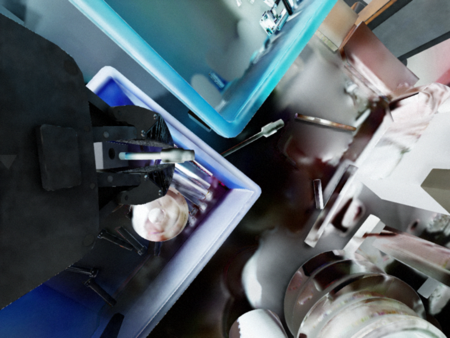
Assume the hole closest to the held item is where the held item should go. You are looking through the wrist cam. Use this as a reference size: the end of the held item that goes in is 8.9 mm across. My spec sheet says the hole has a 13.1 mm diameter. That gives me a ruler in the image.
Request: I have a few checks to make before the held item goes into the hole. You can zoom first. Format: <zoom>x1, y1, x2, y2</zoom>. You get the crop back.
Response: <zoom>90, 110, 190, 210</zoom>
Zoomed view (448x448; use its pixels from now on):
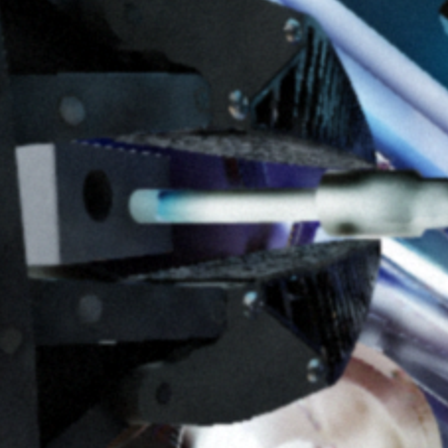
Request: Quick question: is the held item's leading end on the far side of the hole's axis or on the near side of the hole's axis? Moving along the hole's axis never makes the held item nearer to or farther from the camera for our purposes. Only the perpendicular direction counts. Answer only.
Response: far side
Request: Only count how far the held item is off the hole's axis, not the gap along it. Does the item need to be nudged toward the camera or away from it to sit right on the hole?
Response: Toward it
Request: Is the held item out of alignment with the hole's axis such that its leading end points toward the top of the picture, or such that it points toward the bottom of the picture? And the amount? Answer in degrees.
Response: down, 0.9°
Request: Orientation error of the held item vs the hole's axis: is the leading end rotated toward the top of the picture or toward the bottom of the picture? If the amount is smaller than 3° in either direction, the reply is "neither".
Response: neither
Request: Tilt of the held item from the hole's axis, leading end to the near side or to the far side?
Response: far side
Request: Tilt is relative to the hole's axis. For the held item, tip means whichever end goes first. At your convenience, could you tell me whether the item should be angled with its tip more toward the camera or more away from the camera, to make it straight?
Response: Toward
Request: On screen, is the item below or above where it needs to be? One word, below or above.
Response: below
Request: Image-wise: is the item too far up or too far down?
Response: Too far down
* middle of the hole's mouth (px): [98, 195]
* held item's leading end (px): [140, 206]
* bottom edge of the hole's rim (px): [99, 222]
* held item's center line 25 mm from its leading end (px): [231, 205]
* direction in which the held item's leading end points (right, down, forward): [-1.00, 0.01, 0.06]
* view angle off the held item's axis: 54.7°
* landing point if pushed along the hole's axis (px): [131, 206]
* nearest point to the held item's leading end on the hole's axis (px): [108, 195]
